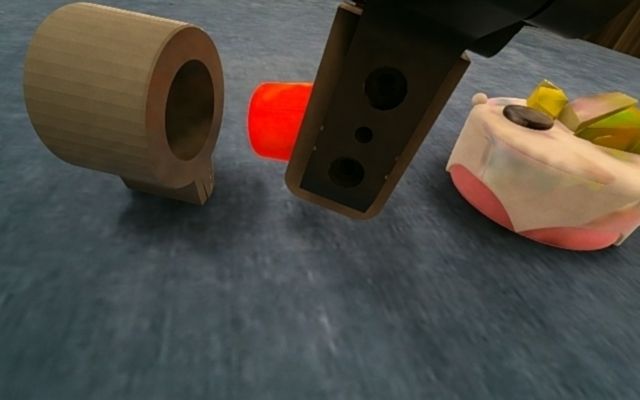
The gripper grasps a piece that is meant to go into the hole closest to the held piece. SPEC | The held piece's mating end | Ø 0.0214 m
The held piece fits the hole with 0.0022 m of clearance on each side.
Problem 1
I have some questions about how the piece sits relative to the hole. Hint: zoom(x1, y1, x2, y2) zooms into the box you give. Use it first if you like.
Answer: zoom(120, 30, 310, 220)
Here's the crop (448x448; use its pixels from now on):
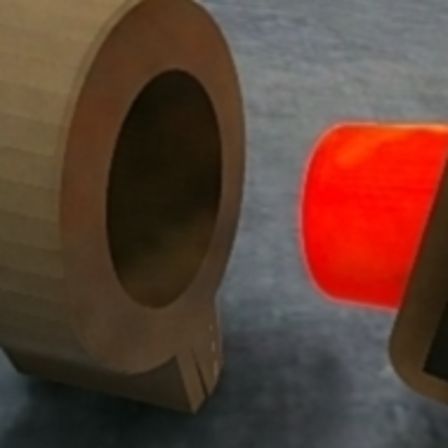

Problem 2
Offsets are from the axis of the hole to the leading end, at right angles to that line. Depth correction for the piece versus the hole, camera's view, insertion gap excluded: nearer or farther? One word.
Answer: nearer

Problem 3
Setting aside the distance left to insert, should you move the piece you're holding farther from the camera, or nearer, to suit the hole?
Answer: Nearer

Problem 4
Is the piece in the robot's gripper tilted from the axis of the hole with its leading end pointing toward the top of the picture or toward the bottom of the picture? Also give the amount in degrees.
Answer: down, 7°

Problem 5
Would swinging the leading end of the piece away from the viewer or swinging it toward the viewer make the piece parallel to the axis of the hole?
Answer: toward

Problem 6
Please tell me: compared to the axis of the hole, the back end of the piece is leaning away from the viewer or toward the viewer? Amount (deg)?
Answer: toward, 4°
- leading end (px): (326,213)
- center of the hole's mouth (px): (172,194)
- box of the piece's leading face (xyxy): [294, 125, 352, 297]
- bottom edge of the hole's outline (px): (156,309)
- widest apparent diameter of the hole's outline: 241 px
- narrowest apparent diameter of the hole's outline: 113 px
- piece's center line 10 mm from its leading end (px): (412,221)
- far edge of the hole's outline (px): (219,203)
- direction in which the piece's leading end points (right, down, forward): [-0.98, -0.12, 0.14]
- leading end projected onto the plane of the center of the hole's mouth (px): (184,182)
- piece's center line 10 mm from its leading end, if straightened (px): (412,232)
